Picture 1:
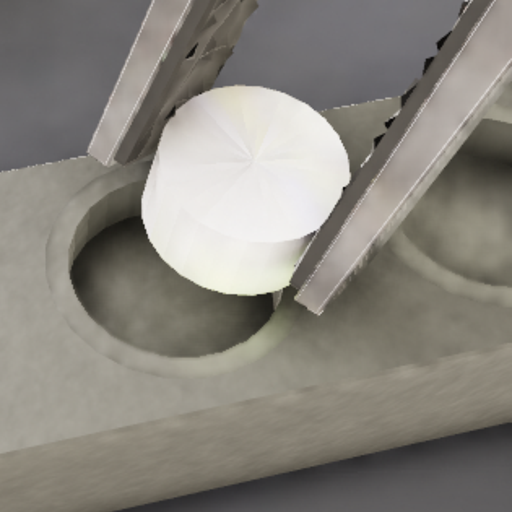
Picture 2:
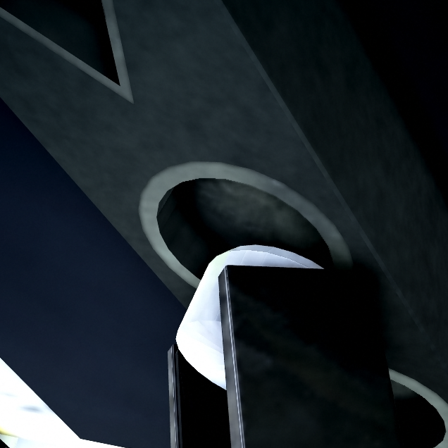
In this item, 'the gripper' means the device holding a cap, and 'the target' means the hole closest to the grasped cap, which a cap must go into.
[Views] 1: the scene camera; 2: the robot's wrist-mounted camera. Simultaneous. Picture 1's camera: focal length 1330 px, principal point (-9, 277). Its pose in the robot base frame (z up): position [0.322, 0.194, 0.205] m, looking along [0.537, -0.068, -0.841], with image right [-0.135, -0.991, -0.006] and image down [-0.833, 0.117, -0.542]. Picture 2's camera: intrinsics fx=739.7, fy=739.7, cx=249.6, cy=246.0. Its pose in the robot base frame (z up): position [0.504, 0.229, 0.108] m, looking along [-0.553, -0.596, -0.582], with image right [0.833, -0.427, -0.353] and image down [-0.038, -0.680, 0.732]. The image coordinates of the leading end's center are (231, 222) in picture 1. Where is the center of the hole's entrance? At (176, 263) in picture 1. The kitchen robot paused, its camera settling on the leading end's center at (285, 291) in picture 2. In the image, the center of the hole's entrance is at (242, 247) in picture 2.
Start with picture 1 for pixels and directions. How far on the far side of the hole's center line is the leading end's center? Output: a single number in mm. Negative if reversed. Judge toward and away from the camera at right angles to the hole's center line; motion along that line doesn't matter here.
+8
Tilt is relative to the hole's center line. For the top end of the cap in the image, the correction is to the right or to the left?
left
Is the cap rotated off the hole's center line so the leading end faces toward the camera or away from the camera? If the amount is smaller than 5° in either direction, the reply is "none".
none
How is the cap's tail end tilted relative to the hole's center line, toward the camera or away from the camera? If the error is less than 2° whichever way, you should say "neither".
neither
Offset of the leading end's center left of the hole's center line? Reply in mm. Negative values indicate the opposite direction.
-7
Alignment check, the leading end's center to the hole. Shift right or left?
left
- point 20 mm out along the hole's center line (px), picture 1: (191, 186)
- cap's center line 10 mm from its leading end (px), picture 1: (245, 186)
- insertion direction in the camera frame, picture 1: [0.01, 0.54, 0.84]
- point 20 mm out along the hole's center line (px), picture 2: (198, 338)
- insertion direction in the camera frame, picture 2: [0.35, -0.73, 0.58]
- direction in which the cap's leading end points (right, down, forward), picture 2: [0.37, -0.76, 0.53]
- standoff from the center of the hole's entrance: 2 mm
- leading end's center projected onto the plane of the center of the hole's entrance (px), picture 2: (288, 282)
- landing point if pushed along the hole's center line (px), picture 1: (229, 229)
